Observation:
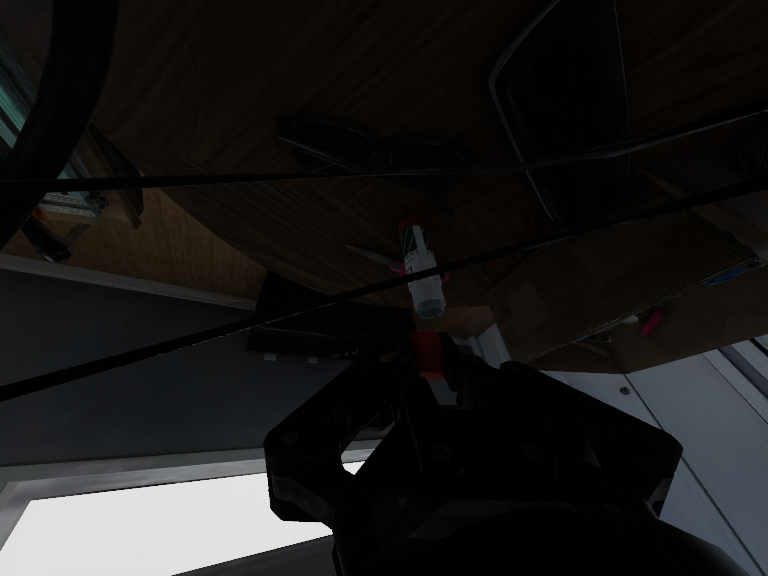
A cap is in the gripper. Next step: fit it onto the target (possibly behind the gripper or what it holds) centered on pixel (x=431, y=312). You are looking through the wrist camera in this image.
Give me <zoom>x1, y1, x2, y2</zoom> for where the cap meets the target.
<zoom>360, 290, 470, 400</zoom>
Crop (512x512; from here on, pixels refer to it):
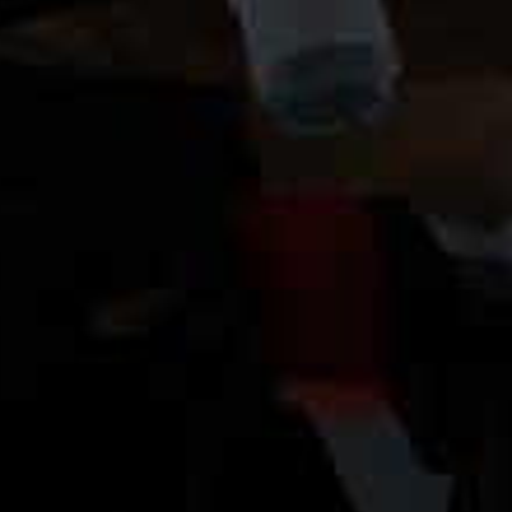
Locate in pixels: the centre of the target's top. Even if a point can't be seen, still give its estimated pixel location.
x=331, y=105
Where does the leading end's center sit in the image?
x=288, y=227
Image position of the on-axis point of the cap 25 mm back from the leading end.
x=306, y=395
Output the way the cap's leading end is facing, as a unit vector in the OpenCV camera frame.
[0.00, -0.81, 0.59]
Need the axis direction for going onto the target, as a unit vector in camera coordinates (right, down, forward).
[-0.08, -0.80, 0.60]
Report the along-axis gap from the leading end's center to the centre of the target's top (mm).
18 mm
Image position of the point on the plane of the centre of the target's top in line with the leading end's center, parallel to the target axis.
x=269, y=124
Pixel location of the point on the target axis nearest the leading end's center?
x=355, y=209
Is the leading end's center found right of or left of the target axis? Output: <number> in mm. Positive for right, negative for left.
-10
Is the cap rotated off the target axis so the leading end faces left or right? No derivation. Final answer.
right
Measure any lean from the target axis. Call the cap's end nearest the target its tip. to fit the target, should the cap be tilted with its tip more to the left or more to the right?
left
